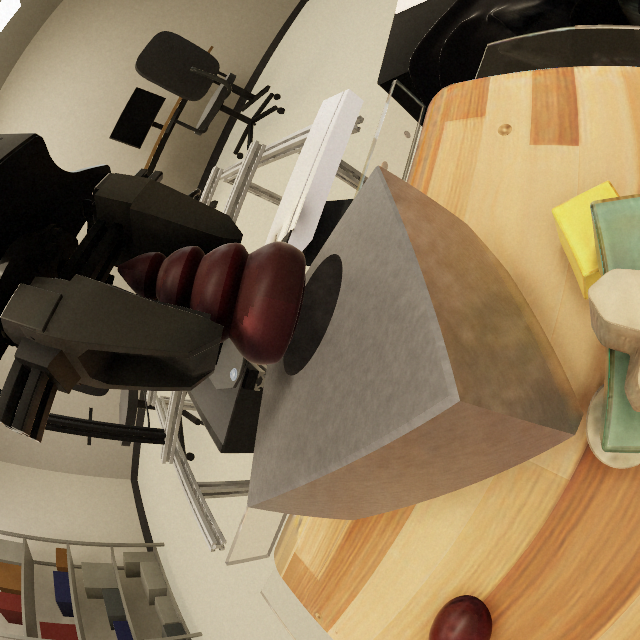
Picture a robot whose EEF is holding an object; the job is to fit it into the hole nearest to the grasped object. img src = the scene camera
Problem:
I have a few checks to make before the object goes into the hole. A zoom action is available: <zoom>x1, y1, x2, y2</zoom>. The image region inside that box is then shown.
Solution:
<zoom>50, 90, 400, 440</zoom>
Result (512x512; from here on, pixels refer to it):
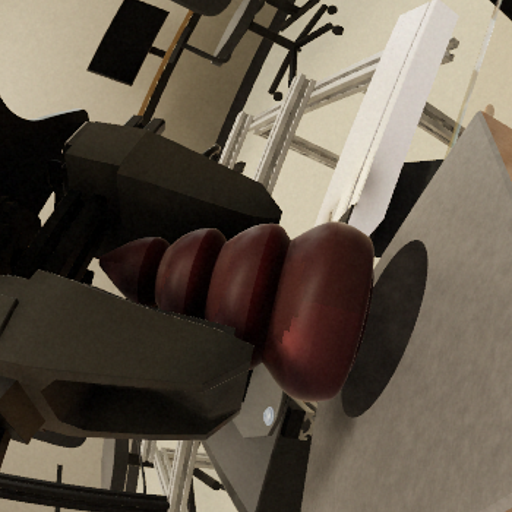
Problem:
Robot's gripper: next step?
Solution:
Tilt the object's back end 8 degrees up in the image and 4 degrees closer to the camera, pivoting on its leading end. Then guide it straight in.
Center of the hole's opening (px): [379, 326]
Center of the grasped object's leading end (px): [357, 320]
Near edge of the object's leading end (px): [371, 326]
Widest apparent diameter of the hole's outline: 190 px
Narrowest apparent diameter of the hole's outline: 54 px
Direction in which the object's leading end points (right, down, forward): [0.95, 0.22, 0.24]
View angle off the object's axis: 81 degrees
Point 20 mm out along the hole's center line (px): [283, 288]
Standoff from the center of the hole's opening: 5 mm
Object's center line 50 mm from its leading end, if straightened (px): [115, 224]
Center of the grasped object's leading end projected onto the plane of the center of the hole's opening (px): [379, 328]
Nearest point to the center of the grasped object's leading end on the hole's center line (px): [358, 318]
